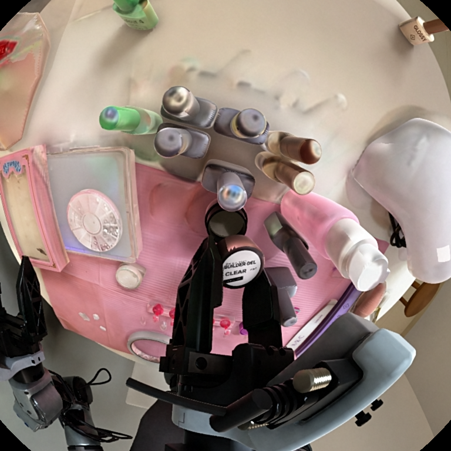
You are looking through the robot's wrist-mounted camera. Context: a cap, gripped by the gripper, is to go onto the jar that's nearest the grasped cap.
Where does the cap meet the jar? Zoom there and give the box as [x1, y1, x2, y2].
[190, 160, 300, 270]
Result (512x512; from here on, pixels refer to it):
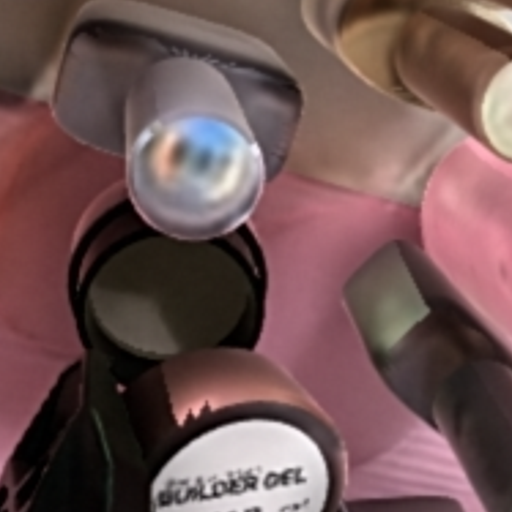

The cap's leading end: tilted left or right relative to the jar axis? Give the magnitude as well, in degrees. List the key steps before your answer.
Leading end at (201, 451)
10 mm back along its center line: (224, 486)
If it were straight, that would be at (206, 489)
The difference has a component of 17.9 px right
At about 6.78 px/mm, that's 17.9 / 6.78 = 2.6 mm
Its tail end leans asin(2.6 / 10) = 15° that way, so its leading end points left
=> Left, 15°

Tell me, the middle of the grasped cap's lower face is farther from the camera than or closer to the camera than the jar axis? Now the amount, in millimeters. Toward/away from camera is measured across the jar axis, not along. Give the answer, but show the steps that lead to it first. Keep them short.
Leading end at (201, 451), jar at (170, 315)
Gap along the axis ≈ 22.8 mm
Pushed straight on, it lands at (192, 379)
Its miss has a component of 66.0 px farther from the camera
Scale that way ≈ 5.05 px/mm
Offset = 66.0 / 5.05 = 13.1 mm
=> Farther, 13.1 mm
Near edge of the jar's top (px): (159, 226)
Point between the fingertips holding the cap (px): (199, 420)
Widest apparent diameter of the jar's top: 191 px
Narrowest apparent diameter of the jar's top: 170 px
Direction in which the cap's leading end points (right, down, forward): [-0.30, -0.40, 0.87]
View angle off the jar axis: 26°
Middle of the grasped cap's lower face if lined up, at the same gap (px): (177, 382)
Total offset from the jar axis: 13.3 mm
